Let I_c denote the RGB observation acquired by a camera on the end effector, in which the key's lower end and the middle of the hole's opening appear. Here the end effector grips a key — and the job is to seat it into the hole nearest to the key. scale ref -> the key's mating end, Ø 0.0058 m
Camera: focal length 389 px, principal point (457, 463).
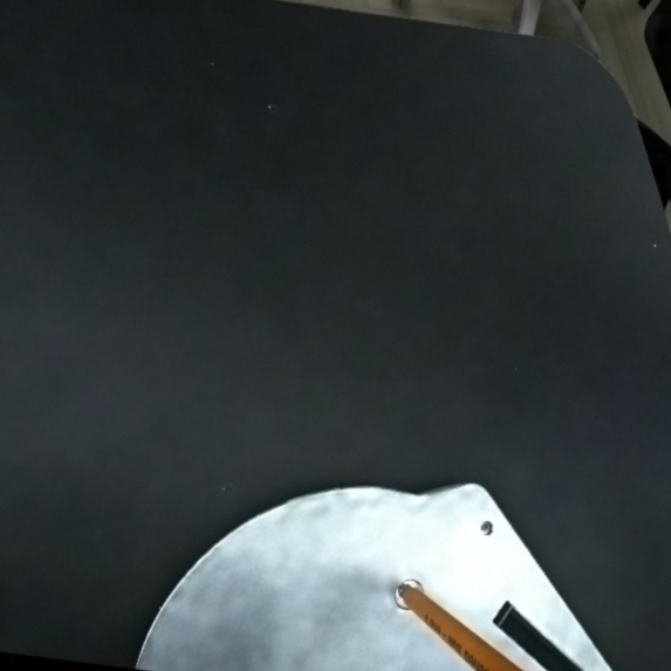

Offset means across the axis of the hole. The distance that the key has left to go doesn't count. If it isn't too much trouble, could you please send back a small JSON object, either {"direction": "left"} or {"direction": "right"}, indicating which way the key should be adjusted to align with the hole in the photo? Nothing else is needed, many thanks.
{"direction": "right"}

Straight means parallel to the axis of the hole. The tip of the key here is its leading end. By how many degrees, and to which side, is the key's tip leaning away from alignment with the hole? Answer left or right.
5.2 degrees, left

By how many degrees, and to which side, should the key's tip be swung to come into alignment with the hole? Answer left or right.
5.2 degrees, right

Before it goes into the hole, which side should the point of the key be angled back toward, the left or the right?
It should be angled back toward the right.

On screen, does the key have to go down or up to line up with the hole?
Down

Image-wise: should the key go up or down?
Down

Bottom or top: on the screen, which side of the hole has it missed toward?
top

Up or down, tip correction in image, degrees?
Down 4.6°
